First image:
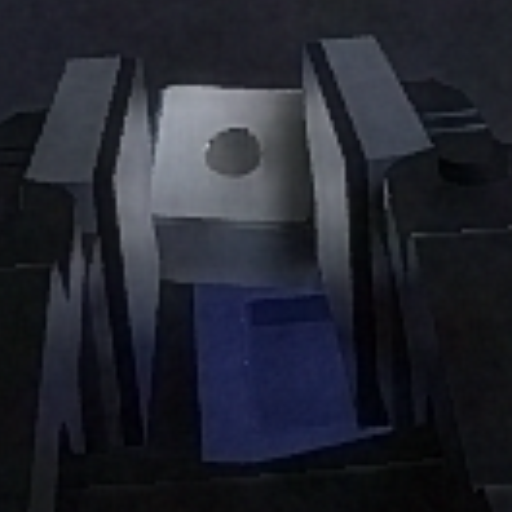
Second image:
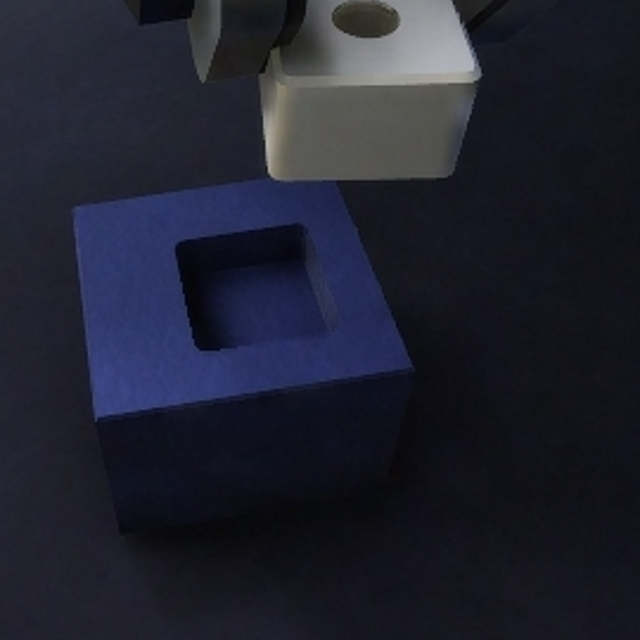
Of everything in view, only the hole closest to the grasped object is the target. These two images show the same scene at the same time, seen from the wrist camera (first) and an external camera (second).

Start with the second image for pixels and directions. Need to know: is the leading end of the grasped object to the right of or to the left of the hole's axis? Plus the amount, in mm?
8.8 mm right

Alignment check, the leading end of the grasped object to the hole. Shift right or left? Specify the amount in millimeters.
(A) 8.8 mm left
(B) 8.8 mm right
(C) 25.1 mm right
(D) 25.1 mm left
A

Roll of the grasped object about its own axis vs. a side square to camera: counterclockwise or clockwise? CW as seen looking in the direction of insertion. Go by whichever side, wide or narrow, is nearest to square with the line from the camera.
Counterclockwise

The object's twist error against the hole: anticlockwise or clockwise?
The twist error is clockwise.

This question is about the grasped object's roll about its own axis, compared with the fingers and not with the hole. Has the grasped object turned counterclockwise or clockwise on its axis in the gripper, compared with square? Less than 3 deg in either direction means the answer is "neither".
Clockwise
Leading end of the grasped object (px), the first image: (241, 218)
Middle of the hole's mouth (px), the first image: (319, 358)
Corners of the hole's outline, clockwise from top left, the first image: (241, 300), (383, 288), (401, 418), (251, 431)
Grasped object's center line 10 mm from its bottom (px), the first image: (235, 163)
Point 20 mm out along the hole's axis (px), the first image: (320, 278)
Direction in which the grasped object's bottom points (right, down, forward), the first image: [0.04, 0.66, 0.75]
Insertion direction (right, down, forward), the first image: [0.03, 0.64, 0.76]
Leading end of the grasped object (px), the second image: (349, 122)
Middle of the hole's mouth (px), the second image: (254, 283)
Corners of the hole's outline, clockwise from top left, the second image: (172, 241), (305, 221), (345, 330), (196, 353)
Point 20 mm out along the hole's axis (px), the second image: (257, 164)
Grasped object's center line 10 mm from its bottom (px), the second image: (362, 37)
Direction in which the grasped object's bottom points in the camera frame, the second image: [0.06, 0.67, 0.74]
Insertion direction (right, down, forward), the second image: [0.08, 0.69, 0.72]
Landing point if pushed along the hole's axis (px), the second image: (327, 297)
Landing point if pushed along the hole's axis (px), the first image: (249, 336)
